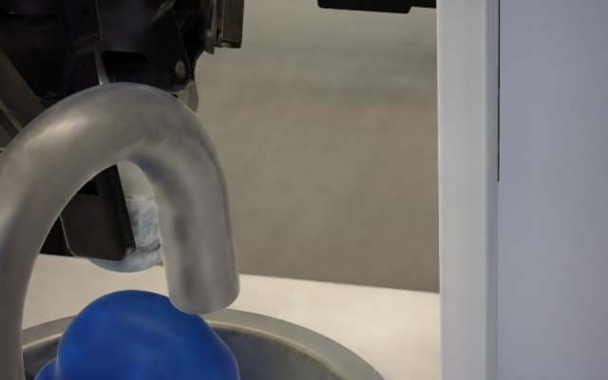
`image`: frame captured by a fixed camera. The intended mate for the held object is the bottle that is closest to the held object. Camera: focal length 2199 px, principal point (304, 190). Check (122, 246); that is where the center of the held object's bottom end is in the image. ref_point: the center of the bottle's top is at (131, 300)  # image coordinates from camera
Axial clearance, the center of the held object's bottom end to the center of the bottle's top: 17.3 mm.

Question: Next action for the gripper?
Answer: Swing the held object's tail end 9° left and 8° farther from the camera, pivoting on its bottom. Shift the held object 2.5 mm closer to the camera. Then guide it straight on.
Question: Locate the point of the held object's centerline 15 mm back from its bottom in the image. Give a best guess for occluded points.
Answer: (127, 205)
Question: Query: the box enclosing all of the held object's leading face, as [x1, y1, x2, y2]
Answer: [78, 220, 165, 273]
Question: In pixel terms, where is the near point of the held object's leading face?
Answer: (123, 273)
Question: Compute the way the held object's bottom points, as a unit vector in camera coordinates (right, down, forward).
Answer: [-0.14, 0.80, 0.58]
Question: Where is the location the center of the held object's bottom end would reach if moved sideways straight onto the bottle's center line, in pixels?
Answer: (127, 250)
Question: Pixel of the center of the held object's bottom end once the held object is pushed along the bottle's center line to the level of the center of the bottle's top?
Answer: (126, 296)
